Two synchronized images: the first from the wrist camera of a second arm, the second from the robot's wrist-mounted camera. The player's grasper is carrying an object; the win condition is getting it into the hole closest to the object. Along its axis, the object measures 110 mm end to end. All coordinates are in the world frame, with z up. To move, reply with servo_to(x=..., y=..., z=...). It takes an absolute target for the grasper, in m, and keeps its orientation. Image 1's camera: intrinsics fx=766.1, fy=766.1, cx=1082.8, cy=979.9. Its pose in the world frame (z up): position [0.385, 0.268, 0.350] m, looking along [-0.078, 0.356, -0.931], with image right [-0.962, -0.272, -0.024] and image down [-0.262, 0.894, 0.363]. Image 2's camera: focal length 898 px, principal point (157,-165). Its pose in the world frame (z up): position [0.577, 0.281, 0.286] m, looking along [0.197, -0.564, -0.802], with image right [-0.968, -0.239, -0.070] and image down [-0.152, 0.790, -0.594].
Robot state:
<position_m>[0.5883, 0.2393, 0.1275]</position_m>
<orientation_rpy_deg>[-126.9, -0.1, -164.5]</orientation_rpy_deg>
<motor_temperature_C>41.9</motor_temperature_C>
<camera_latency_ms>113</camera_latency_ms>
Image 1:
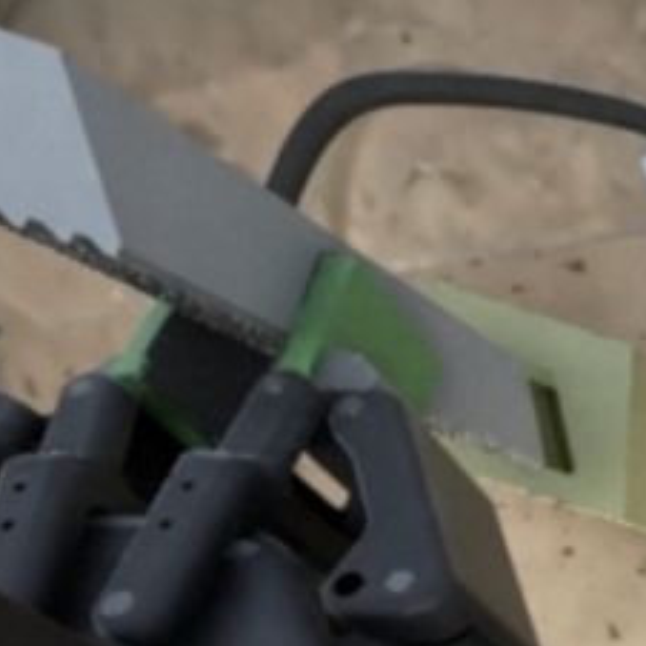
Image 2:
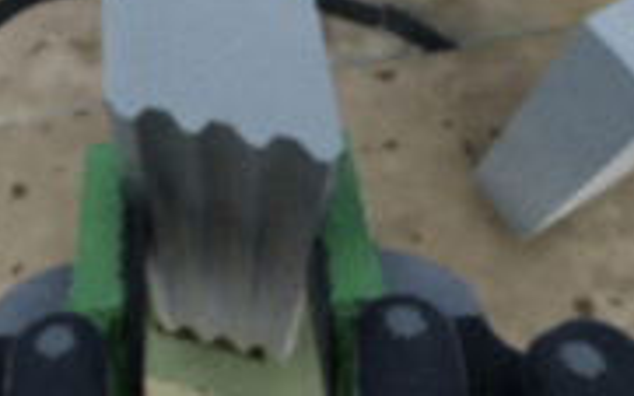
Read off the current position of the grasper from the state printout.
[0.5883, 0.2393, 0.1275]
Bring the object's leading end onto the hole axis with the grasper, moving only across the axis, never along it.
servo_to(x=0.5926, y=0.2370, z=0.1275)
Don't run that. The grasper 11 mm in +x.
servo_to(x=0.5993, y=0.2393, z=0.1275)
